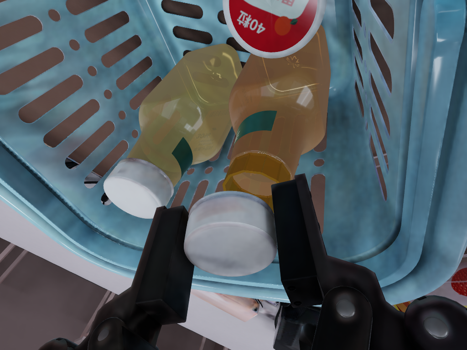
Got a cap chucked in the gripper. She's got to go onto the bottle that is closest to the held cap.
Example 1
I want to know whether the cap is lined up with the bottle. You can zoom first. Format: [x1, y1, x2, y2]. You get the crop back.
[130, 100, 310, 280]
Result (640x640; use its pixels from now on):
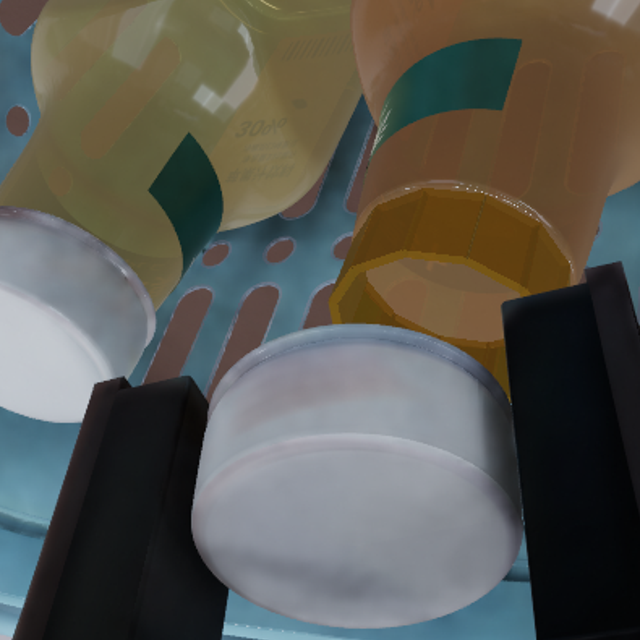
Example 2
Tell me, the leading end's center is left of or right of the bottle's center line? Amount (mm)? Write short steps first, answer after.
Leading end at [360, 431], bottle at [441, 336]
Gap along the axis ≈ 18.4 mm
Pushed straight on, it lands at [396, 325]
Its miss has a component of 45.5 px left
Scale that way ≈ 7.15 px/mm
Offset = 45.5 / 7.15 = 6.4 mm
Answer: left, 6.4 mm
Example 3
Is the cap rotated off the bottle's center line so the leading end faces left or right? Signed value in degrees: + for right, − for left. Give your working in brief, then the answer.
Leading end at [360, 431]
10 mm back along its center line: [358, 496]
If it were straight, that would be at [338, 498]
The difference has a component of 18.5 px right
At about 8.3 px/mm, that's 18.5 / 8.3 = 2.2 mm
Its tail end leans asin(2.2 / 10) = 13° that way, so its leading end points left
Answer: -13
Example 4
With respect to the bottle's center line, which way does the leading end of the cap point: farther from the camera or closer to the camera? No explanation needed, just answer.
farther
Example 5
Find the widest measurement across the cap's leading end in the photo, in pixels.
306 px
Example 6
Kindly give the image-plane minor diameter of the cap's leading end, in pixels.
200 px
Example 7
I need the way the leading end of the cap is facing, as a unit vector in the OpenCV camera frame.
[0.03, -0.65, 0.76]
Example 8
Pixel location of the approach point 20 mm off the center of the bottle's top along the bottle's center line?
[406, 454]
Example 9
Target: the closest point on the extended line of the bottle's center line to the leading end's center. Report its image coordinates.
[409, 444]
